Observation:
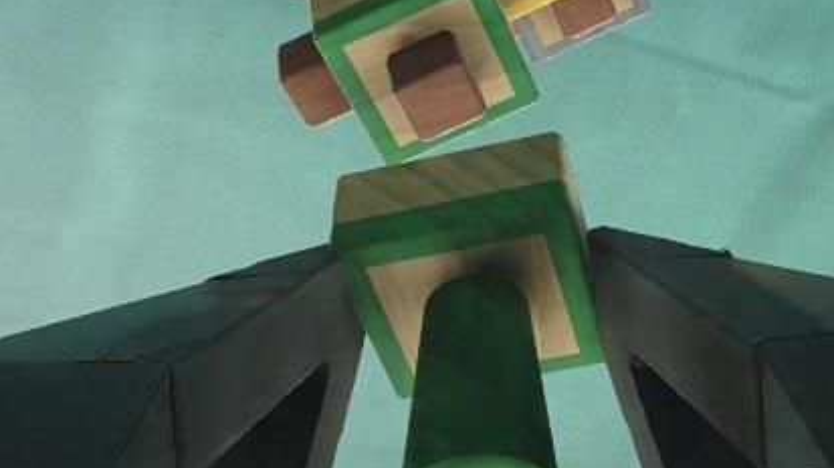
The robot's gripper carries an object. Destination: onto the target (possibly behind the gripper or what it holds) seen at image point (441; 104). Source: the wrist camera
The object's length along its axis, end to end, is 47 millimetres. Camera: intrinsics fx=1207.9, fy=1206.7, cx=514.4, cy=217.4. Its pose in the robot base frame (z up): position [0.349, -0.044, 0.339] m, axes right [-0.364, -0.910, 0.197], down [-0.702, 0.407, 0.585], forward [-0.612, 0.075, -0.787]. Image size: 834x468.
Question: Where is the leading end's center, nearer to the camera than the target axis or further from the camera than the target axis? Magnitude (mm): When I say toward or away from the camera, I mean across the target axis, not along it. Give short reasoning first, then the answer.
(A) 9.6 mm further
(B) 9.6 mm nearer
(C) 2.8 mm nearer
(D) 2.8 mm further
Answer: Leading end at (475, 231), target at (441, 104)
Gap along the axis ≈ 40.0 mm
Pushed straight on, it lands at (434, 91)
Its miss has a component of 14.0 px nearer to the camera
Scale that way ≈ 5.05 px/mm
Offset = 14.0 / 5.05 = 2.8 mm
Answer: C
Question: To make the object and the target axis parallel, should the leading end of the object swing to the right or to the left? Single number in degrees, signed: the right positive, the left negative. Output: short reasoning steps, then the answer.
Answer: Leading end at (475, 231)
30 mm back along its center line: (478, 395)
If it were straight, that would be at (516, 375)
The difference has a component of 42.5 px to the left
At about 8.07 px/mm, that's 42.5 / 8.07 = 5.3 mm
Its tail end leans asin(5.3 / 30) = 10° that way, so its leading end points to the right
Answer: -10
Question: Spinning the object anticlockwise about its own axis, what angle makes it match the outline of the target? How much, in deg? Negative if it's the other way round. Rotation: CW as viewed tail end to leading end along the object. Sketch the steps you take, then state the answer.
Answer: Across its leading end, its midline runs from (369, 252) to (583, 210)
Matched to the target, that would run from (375, 262) to (579, 199)
So it's rolled about 8° clockwise
Answer: 8
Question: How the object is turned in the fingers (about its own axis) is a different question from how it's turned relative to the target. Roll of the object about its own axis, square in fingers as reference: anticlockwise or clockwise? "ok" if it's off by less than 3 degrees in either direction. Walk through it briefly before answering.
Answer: Across its leading end, its midline runs from (369, 252) to (583, 210)
Square in the fingers, that would run from (364, 236) to (585, 226)
So it's rolled about 12° anticlockwise
Answer: anticlockwise
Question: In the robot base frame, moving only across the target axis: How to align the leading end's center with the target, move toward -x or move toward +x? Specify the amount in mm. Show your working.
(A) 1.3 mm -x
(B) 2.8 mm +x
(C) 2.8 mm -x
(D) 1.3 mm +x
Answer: Move to the right ≈ 0.4 mm, along [-0.17, -0.98, 0.00]
Move further from the camera ≈ 2.8 mm, along [-0.98, 0.17, 0.00]
x: 0.4 × -0.17 + 2.8 × -0.98 = -2.8 mm
Answer: C
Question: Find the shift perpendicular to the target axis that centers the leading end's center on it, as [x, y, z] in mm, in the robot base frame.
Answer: [-2.8, 0.0, 0.0]
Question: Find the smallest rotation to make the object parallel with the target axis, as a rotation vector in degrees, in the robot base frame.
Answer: [11, 2, 0]
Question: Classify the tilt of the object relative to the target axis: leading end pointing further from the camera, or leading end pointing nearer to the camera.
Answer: nearer
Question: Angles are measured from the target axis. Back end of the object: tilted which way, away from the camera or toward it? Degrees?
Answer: Away from the camera, 4°
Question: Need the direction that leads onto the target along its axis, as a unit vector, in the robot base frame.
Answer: [0.00, 0.00, -1.00]
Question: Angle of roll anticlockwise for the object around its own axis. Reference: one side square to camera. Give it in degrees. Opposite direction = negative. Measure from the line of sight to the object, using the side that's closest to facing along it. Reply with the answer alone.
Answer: 14
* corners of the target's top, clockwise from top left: (391, 90), (460, 59), (489, 116), (422, 146)
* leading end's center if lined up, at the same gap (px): (482, 245)
